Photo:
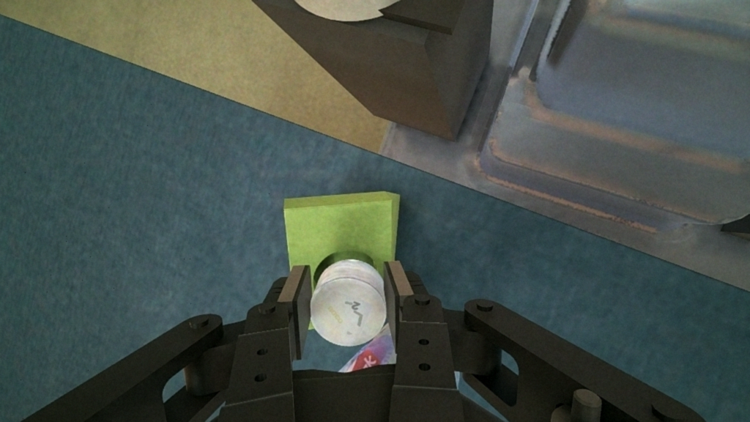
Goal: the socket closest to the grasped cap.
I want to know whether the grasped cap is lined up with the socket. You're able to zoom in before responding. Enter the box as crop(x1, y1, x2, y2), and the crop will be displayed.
crop(290, 230, 400, 340)
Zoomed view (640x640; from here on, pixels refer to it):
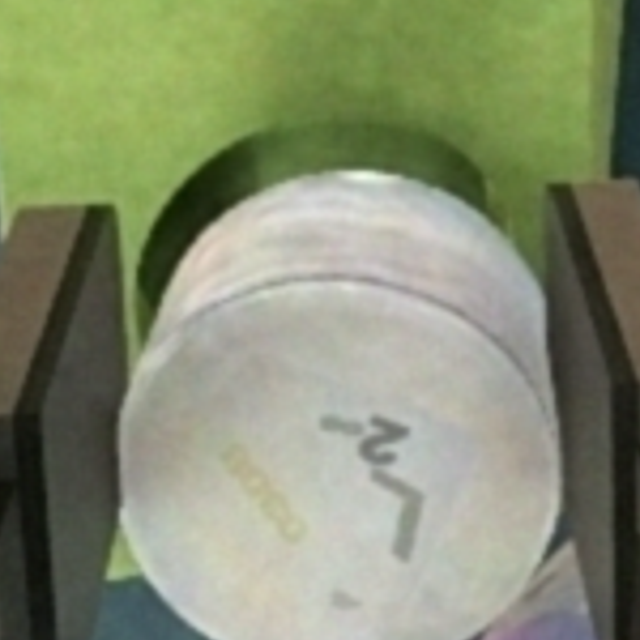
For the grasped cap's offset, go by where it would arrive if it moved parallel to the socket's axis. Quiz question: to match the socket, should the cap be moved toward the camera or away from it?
Away from it
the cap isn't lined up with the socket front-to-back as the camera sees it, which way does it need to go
back, away from the camera
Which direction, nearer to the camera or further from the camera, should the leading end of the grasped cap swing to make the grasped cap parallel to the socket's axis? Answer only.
nearer
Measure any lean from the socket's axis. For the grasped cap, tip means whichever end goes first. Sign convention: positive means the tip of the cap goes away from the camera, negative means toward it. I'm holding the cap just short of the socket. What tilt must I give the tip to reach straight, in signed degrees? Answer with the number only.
-9
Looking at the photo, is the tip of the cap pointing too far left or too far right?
It's pointing too far right.
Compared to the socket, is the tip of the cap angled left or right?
Right.
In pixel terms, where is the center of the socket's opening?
x=329, y=287
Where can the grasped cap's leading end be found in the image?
x=356, y=351
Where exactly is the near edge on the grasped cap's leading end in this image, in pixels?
x=311, y=169
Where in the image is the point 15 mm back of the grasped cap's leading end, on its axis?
x=342, y=442
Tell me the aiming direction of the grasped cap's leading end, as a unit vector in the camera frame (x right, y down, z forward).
[0.00, -0.24, 0.97]
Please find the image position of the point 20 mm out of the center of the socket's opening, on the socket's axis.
x=364, y=414
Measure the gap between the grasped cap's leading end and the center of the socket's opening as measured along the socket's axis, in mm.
13.5 mm
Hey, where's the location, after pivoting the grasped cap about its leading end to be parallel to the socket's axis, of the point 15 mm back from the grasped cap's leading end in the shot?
x=386, y=457
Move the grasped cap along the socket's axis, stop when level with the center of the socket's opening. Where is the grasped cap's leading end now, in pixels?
x=333, y=270
